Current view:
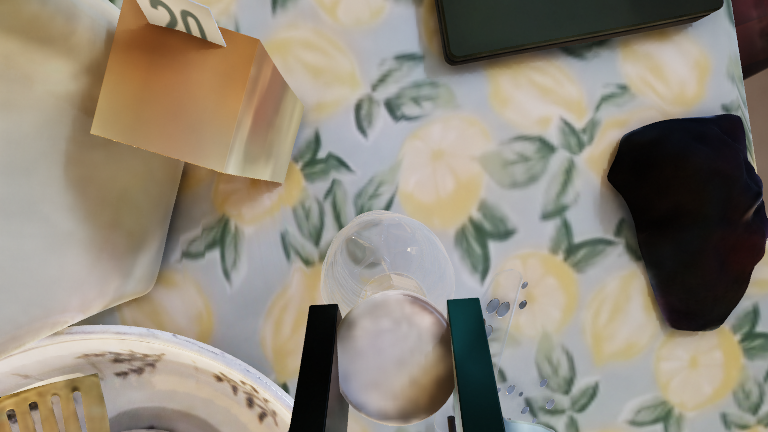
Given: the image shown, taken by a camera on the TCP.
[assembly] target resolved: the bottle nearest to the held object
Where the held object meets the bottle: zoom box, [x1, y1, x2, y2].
[310, 222, 520, 432]
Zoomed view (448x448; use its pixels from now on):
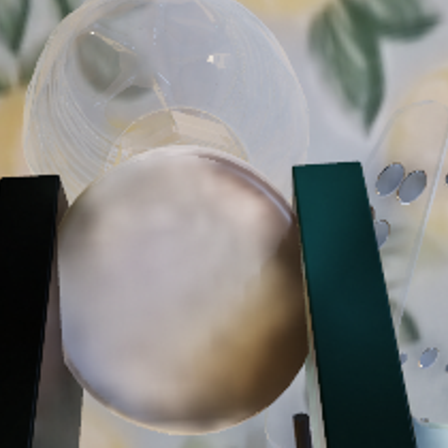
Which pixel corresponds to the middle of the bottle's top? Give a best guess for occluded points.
[183, 198]
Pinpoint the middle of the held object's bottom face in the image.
[187, 266]
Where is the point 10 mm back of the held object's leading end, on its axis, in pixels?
[182, 285]
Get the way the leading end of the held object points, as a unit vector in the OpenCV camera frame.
[0.09, 0.12, 0.99]
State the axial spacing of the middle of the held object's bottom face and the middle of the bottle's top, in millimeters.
29.2 mm
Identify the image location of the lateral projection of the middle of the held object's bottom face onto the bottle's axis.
[201, 270]
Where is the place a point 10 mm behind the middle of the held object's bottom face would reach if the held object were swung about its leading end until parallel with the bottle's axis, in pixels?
[195, 301]
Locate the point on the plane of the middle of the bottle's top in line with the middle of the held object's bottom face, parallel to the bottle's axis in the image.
[172, 196]
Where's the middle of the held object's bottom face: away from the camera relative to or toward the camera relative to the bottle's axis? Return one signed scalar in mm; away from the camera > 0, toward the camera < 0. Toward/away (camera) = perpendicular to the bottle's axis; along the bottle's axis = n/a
-0.8
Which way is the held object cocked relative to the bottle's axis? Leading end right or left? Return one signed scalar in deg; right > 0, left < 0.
+5
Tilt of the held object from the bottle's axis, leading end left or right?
Right
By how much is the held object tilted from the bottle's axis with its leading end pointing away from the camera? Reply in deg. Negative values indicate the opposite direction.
+11
